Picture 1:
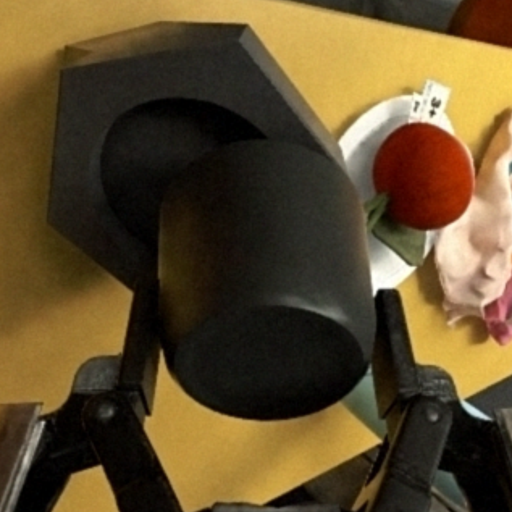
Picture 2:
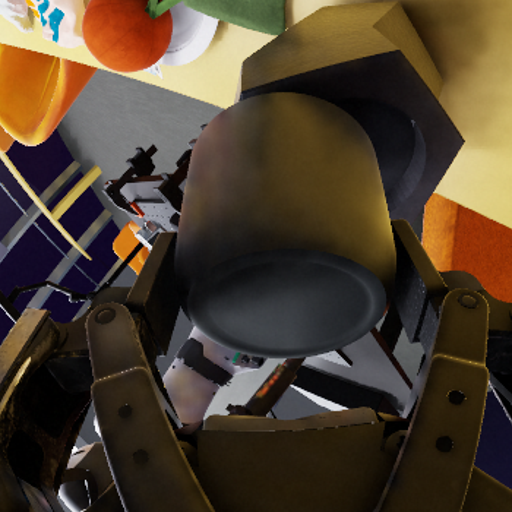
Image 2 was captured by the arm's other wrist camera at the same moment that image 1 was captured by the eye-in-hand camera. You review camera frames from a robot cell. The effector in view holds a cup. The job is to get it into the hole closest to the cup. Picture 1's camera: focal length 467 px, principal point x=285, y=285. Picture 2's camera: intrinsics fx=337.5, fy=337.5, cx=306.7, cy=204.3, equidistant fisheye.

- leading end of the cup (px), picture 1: x=263, y=232
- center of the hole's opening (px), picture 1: x=192, y=201
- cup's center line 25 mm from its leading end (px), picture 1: x=264, y=272
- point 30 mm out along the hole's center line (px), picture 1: x=178, y=238
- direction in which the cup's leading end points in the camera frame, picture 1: [-0.05, -0.67, 0.74]
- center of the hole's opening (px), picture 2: x=345, y=174
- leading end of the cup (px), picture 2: x=284, y=180
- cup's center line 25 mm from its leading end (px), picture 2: x=285, y=217
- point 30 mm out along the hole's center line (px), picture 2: x=362, y=220
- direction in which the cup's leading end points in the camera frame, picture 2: [-0.08, -0.62, 0.78]
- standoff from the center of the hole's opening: 8.2 mm
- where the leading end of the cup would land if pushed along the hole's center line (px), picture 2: x=282, y=168
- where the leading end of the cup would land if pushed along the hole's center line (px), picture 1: x=264, y=222

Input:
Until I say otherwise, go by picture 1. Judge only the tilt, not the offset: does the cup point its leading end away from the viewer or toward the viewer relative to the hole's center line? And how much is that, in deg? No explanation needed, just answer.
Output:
toward, 6 degrees

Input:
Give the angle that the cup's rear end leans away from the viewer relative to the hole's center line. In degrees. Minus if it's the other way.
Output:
6

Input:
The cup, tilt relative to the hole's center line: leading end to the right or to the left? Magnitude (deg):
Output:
left, 5 degrees

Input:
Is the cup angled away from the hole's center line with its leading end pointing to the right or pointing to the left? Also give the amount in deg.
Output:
left, 5 degrees

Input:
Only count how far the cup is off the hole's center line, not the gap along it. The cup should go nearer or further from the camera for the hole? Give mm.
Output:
Nearer, 1.3 mm.

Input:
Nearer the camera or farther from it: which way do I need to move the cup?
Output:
Nearer the camera.

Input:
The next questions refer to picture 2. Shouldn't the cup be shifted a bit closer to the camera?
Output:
No

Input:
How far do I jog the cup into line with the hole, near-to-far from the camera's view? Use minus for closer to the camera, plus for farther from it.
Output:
+13.1 mm
